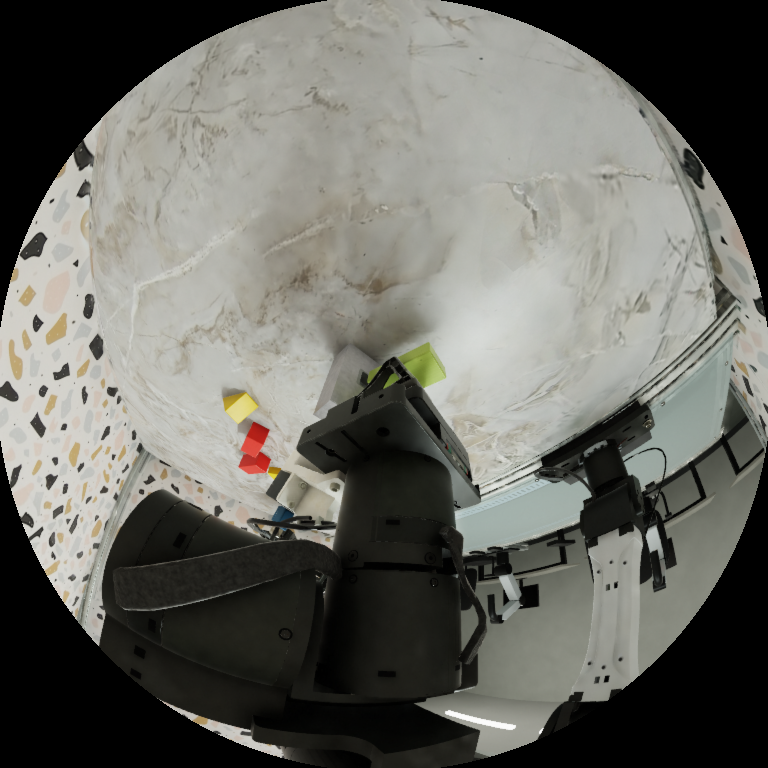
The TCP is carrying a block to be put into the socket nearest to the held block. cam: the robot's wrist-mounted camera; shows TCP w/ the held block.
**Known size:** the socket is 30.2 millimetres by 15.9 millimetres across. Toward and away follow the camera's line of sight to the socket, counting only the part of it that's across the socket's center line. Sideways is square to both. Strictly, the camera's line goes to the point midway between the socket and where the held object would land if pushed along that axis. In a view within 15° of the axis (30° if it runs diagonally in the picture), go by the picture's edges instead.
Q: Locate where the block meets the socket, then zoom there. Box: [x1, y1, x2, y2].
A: [340, 330, 460, 450]
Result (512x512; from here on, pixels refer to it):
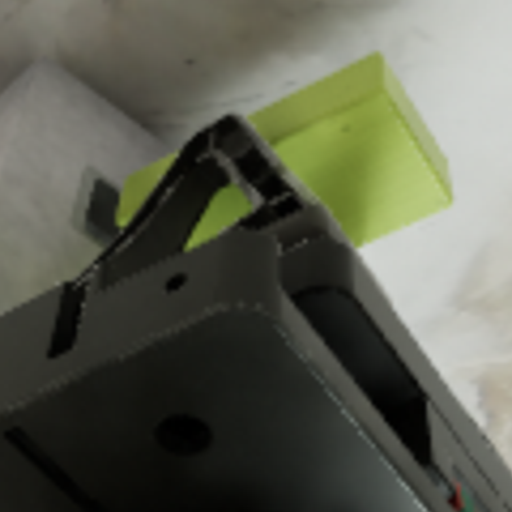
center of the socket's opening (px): (146, 240)
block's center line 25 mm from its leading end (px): (265, 199)
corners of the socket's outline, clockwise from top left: (96, 175), (203, 251), (195, 305), (82, 228)
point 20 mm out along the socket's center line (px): (211, 192)
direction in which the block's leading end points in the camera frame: [-0.83, 0.39, 0.40]
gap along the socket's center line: 4.9 mm
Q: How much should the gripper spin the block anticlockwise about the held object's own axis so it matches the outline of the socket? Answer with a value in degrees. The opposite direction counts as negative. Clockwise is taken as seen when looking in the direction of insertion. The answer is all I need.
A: 5
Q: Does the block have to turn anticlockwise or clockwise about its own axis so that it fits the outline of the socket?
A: anticlockwise
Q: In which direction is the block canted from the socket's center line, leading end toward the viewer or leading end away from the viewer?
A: toward
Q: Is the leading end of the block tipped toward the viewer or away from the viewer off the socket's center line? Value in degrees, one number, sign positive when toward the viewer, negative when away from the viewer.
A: 11
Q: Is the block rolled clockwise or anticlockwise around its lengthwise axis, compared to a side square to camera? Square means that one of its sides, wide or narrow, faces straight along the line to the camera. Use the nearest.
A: anticlockwise
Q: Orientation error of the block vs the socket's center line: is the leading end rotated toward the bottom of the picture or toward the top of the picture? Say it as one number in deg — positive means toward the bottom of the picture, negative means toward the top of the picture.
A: -10
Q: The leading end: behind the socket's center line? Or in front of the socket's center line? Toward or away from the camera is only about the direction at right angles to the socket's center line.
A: in front
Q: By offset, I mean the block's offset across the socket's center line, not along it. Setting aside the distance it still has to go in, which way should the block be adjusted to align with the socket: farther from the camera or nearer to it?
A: Farther
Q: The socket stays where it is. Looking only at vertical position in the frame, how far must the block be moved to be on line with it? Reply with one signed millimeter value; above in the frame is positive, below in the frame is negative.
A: +3.0 mm
